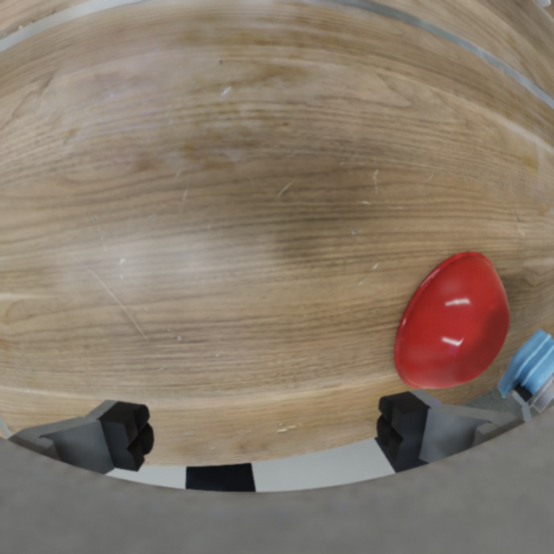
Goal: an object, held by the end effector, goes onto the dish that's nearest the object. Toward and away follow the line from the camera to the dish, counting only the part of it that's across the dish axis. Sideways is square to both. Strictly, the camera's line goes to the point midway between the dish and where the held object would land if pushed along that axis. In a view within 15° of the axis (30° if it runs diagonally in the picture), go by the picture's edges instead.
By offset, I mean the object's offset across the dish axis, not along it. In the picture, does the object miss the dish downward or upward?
It misses upward in the picture.
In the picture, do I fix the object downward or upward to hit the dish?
Fix it downward in the picture.
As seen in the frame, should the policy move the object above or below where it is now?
Below
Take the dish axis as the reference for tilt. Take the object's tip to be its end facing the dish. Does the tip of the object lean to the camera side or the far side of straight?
It leans to the camera side, by 11.4°.
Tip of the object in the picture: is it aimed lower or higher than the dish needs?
higher
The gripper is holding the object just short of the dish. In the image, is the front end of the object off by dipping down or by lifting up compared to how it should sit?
up
